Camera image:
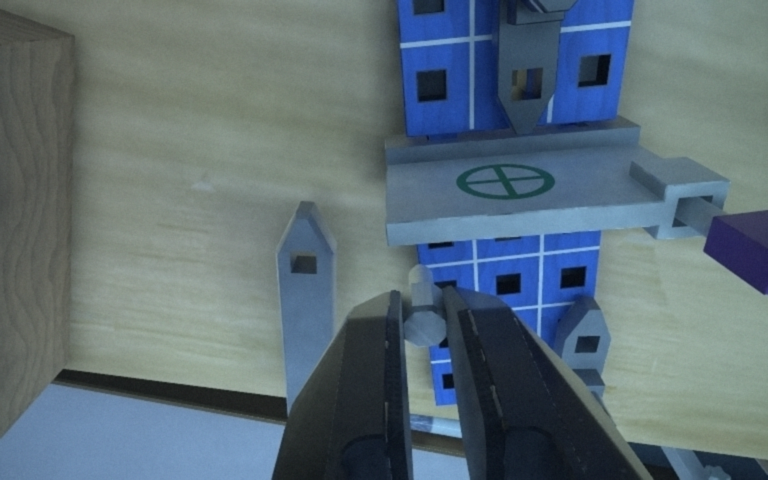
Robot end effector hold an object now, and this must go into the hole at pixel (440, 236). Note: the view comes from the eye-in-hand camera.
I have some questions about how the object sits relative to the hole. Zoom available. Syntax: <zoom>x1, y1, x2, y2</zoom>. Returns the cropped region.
<zoom>310, 120, 530, 340</zoom>
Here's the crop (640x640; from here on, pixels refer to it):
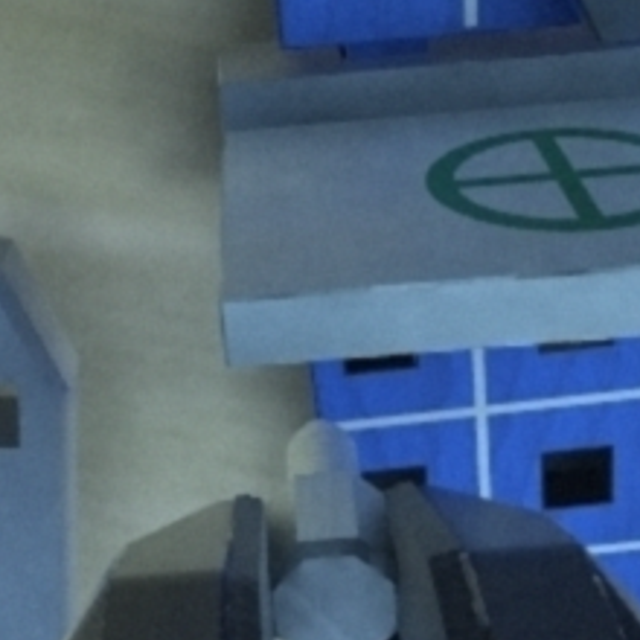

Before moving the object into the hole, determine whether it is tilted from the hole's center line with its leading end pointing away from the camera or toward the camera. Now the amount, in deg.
Away, 5°

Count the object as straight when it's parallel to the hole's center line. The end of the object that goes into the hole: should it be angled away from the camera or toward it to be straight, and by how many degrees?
Toward the camera, 5°

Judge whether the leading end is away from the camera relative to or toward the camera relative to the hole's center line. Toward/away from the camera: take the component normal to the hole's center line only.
Toward
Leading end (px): (320, 438)
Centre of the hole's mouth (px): (378, 339)
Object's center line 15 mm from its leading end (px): (327, 523)
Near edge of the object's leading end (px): (316, 413)
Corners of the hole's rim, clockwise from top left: (340, 312), (411, 304), (416, 365), (347, 373)
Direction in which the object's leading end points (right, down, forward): [0.04, -0.41, 0.91]
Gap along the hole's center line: 25.9 mm
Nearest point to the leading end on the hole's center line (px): (405, 467)
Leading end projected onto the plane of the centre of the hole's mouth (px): (307, 312)
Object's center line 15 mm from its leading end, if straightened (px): (330, 534)
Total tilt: 5°
